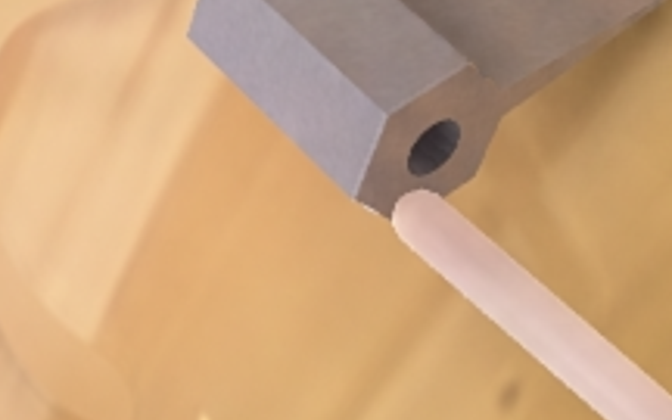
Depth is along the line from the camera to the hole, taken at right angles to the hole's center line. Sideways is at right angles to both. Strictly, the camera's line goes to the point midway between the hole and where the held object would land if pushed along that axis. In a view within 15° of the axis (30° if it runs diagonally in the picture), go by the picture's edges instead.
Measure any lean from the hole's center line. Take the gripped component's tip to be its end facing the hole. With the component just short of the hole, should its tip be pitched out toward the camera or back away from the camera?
Back away from the camera
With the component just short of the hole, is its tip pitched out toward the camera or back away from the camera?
Out toward the camera
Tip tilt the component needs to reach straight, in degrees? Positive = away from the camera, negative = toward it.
+11°
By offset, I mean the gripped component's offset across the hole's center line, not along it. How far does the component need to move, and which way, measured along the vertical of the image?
8 mm toward the top
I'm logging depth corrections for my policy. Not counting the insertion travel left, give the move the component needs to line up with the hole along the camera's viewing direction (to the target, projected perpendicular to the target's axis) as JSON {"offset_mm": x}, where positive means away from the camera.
{"offset_mm": 4}
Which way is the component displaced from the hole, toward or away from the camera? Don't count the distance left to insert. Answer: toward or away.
toward
